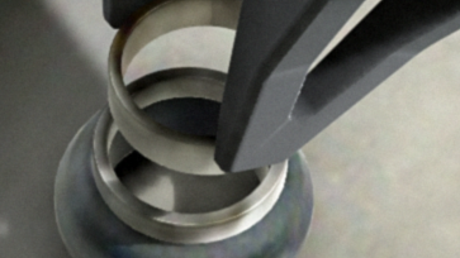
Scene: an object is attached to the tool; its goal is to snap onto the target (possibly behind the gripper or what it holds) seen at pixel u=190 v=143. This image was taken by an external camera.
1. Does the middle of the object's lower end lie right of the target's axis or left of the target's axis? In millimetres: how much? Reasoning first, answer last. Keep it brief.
Bottom at (206, 94), target at (190, 143)
Gap along the axis ≈ 13.2 mm
Pushed straight on, it lands at (204, 137)
Its miss has a component of 13.6 px right
Scale that way ≈ 5.6 px/mm
Offset = 13.6 / 5.6 = 2.4 mm
=> right, 2.4 mm
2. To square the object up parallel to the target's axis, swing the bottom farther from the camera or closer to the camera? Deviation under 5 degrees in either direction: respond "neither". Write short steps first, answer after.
If it were straight, the object would be seen about 37° from end-on
It's seen about 36° from end-on
Its upper end leans 37 - 36 = 1° closer to the camera, so its bottom points farther from the camera
=> neither
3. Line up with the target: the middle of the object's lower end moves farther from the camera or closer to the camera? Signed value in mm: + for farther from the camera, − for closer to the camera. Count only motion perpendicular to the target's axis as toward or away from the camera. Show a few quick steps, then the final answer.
Bottom at (206, 94), target at (190, 143)
Gap along the axis ≈ 13.2 mm
Pushed straight on, it lands at (204, 137)
Its miss has a component of 6.5 px farther from the camera
Scale that way ≈ 4.55 px/mm
Offset = 6.5 / 4.55 = 1.4 mm
=> -1.4
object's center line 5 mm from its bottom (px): (207, 77)
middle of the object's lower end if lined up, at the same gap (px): (192, 100)
